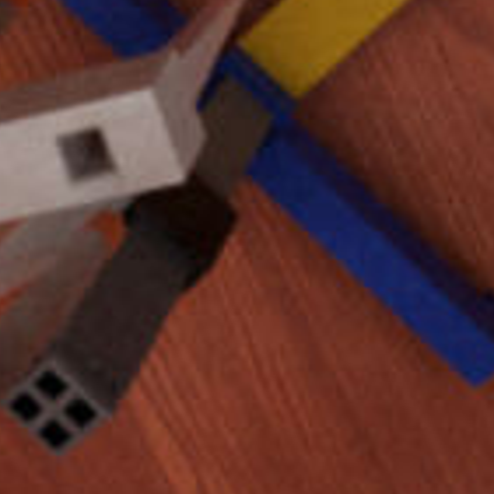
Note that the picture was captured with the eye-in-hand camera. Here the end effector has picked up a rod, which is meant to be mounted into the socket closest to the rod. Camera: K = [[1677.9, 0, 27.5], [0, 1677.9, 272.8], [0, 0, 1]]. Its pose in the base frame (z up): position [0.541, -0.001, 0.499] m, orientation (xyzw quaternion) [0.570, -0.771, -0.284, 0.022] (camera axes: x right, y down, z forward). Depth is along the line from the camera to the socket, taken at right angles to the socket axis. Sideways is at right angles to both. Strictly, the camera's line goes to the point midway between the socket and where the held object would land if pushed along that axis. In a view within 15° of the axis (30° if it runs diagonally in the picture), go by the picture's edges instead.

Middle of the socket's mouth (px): (84, 155)
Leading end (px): (112, 220)
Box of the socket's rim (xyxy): [54, 128, 114, 181]
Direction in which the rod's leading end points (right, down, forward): [0.25, -0.28, 0.93]
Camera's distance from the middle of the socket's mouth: 22.2 cm
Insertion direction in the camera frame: [0.29, -0.46, 0.84]

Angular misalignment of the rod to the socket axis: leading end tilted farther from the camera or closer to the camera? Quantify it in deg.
12 degrees farther

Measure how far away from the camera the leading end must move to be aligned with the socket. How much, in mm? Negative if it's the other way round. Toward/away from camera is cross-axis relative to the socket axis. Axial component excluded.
-5

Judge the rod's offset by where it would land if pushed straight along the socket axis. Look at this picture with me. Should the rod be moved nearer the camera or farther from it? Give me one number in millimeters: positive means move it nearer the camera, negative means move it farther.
+5 mm

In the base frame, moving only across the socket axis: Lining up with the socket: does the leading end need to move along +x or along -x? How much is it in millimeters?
9 mm +x

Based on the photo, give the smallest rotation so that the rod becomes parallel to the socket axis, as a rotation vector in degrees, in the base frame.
[-6, -10, 0]

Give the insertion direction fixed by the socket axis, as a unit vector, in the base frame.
[0.00, 0.00, -1.00]

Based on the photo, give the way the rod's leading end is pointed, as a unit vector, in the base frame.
[-0.18, 0.11, -0.98]
